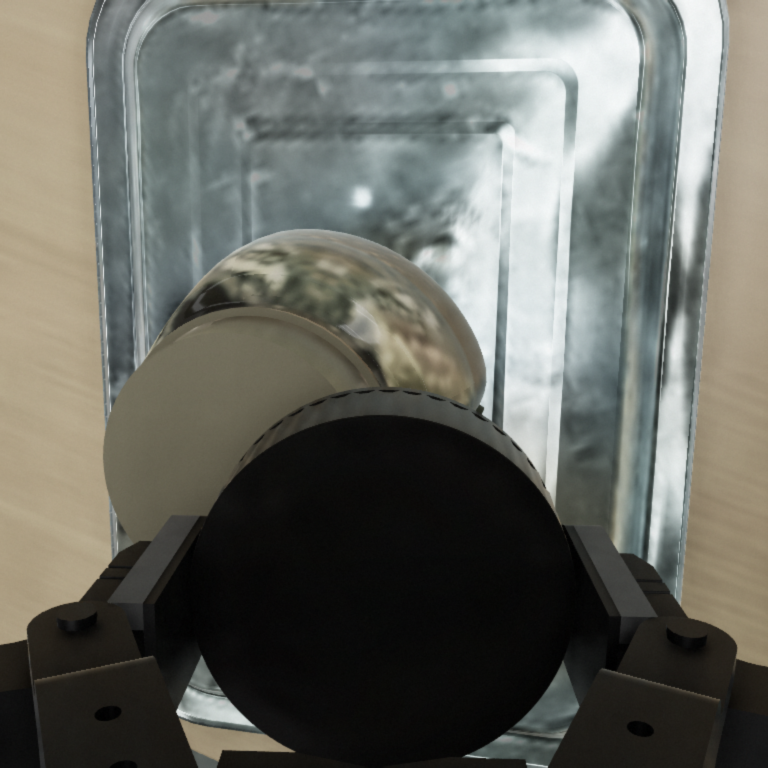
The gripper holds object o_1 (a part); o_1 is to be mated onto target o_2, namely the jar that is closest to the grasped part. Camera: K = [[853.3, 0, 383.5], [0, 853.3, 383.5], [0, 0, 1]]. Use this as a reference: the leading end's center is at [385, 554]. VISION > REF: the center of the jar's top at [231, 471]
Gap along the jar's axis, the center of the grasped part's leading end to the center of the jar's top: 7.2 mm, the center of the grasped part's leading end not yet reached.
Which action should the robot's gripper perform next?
Swing the part's tail end 10 degrees to the left, pivoting on its leading end. Shift the part 32.3 mm to the left and 11.6 mm toward the top of the picture. Then slide it straight on.

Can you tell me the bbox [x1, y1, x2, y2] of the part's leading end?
[215, 386, 558, 707]

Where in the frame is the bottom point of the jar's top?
[236, 603]

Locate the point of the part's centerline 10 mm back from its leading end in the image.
[384, 578]

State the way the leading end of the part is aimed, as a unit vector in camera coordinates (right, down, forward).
[0.02, -0.22, 0.98]

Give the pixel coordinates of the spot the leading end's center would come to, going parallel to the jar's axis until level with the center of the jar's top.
[392, 540]
